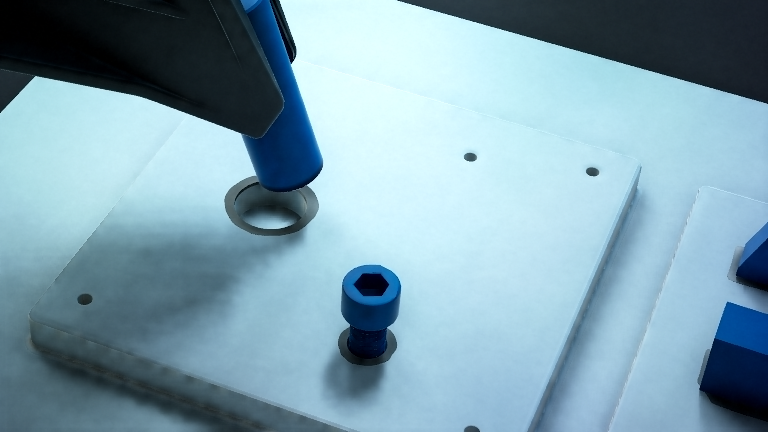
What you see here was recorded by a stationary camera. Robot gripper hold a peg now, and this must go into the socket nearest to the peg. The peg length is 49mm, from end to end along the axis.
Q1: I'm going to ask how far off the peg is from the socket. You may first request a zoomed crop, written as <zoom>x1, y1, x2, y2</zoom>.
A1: <zoom>200, 110, 400, 310</zoom>
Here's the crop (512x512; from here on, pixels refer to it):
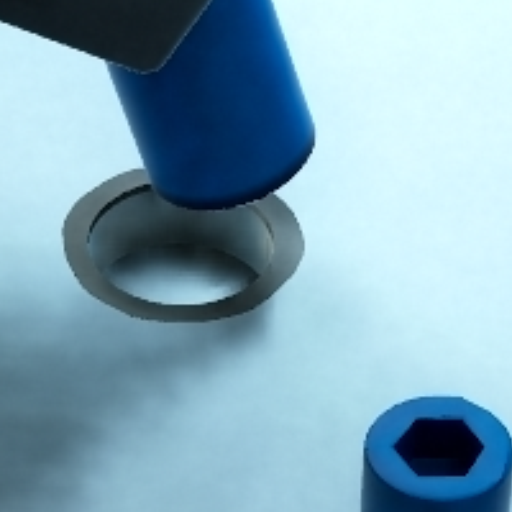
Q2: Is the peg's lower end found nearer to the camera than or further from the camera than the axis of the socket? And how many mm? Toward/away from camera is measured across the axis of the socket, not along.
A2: nearer, 0.4 mm
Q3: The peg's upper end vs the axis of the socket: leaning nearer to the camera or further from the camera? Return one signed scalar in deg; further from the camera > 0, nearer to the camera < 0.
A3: +1.5
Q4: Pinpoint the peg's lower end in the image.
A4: (233, 155)
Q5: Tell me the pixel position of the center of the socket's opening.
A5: (181, 241)
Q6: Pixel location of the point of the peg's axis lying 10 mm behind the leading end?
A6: (203, 71)
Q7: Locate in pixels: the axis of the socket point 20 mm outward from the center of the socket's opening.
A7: (183, 74)
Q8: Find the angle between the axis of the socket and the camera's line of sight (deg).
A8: 47.7°
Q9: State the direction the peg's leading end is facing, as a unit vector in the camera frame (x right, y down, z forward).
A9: [0.23, 0.73, 0.65]
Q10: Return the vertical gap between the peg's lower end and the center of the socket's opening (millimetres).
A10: 10.9 mm
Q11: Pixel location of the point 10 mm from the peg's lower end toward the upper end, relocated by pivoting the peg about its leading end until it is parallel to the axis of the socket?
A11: (235, 70)
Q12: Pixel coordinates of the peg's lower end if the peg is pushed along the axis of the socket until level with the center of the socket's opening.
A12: (230, 245)
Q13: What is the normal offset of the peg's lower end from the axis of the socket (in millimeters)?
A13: 4.6 mm
